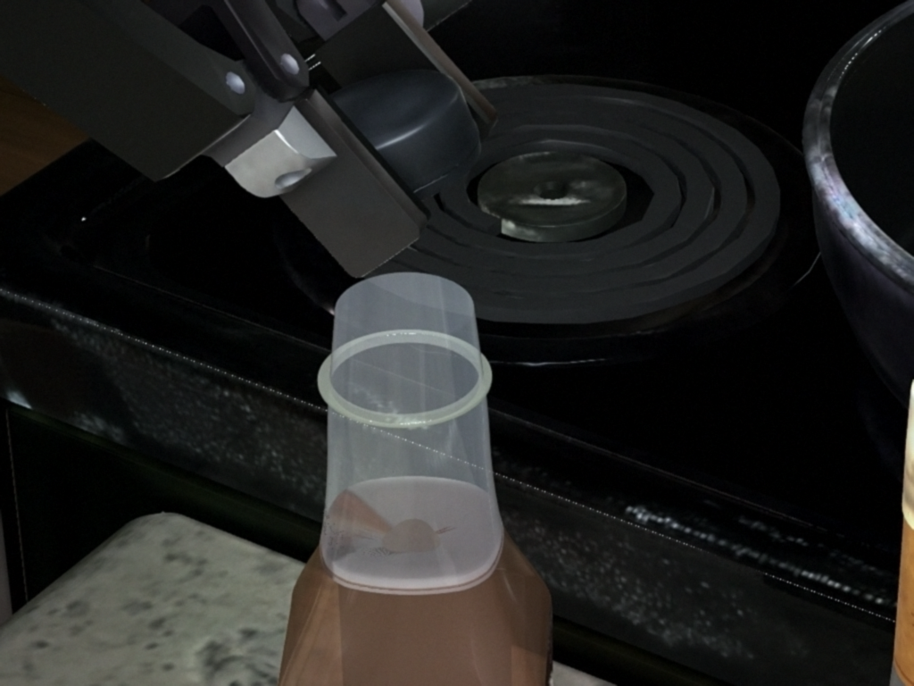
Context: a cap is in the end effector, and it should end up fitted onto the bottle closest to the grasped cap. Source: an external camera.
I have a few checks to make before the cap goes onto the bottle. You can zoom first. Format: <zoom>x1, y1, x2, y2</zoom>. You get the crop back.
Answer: <zoom>130, 10, 560, 440</zoom>
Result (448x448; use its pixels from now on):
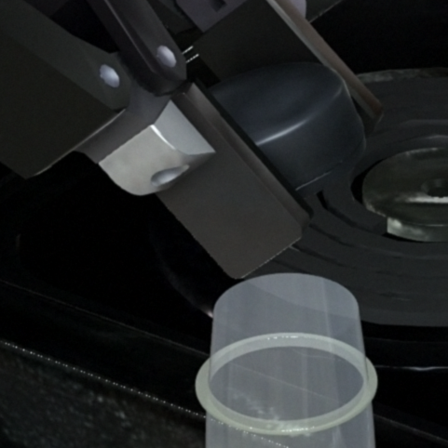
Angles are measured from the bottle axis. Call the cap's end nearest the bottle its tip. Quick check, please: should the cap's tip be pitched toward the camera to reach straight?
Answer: No
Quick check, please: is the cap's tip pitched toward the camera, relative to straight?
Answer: Yes
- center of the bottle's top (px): [286, 308]
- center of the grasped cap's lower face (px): [275, 171]
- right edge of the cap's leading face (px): [367, 143]
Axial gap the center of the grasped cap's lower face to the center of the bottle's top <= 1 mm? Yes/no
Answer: no
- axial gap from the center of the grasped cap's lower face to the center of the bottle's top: 35.0 mm
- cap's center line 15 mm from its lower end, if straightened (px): [272, 107]
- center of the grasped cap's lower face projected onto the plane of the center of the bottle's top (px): [280, 315]
